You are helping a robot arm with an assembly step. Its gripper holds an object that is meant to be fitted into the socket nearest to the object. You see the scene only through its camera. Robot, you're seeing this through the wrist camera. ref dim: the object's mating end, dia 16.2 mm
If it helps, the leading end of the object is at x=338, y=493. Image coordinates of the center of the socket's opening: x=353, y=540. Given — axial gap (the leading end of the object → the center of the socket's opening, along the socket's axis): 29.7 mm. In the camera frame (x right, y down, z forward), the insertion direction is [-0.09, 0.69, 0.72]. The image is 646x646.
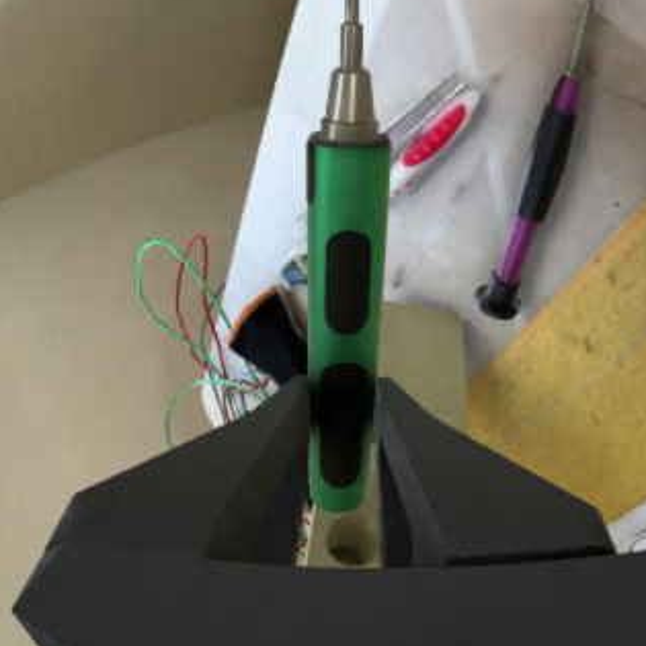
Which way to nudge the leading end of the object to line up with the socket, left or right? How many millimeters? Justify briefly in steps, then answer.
Leading end at x=338, y=493, socket at x=353, y=540
Gap along the axis ≈ 29.7 mm
Pushed straight in, it lands at x=327, y=532
Its miss has a component of 27.3 px left
Scale that way ≈ 3.05 px/mm
Offset = 27.3 / 3.05 = 9.0 mm
So: 9.0 mm right

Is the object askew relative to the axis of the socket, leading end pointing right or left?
right

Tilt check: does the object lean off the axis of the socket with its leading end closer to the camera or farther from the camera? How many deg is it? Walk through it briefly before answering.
Leading end at x=338, y=493
50 mm back along its center line: x=343, y=343
If it were straight, that would be at x=366, y=385
The difference has a component of 39.0 px farther from the camera
At about 3.53 px/mm, that's 39.0 / 3.53 = 11.0 mm
Its back end leans asin(11.0 / 50) = 13° that way, so its leading end points closer to the camera
So: 13° closer
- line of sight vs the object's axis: 41°
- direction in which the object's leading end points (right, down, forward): [-0.01, 0.86, 0.52]
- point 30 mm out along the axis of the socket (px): x=368, y=501
